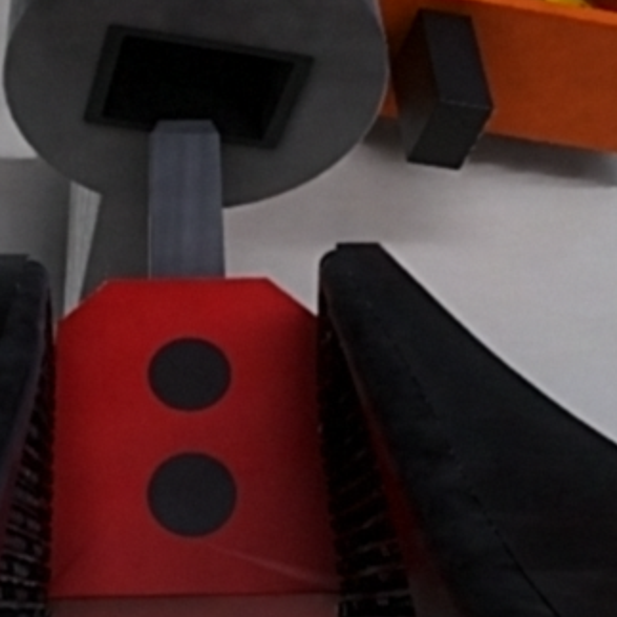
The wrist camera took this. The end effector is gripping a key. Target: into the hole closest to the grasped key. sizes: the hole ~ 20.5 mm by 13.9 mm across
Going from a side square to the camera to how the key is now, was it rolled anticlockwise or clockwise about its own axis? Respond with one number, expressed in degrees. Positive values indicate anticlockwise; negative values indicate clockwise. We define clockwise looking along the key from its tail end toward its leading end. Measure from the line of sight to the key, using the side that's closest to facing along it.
0

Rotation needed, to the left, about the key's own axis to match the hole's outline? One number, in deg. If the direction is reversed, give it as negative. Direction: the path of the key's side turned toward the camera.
-14

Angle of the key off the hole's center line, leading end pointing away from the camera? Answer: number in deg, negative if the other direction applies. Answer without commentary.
-2

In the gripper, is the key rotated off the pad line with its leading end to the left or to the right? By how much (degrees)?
0 deg

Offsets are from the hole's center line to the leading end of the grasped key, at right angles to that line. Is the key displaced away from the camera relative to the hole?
Yes

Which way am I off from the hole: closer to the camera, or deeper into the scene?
Deeper into the scene.

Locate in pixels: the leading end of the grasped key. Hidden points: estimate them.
(184, 122)

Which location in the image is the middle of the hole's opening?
(196, 90)

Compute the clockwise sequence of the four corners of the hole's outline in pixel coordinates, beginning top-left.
(123, 34), (295, 62), (262, 141), (100, 117)

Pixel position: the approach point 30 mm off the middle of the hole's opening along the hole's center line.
(205, 298)

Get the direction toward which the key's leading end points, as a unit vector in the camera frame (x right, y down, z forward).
[-0.02, -0.73, 0.68]

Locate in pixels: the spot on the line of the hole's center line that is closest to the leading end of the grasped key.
(197, 110)

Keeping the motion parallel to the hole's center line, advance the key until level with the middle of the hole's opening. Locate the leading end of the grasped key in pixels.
(183, 102)
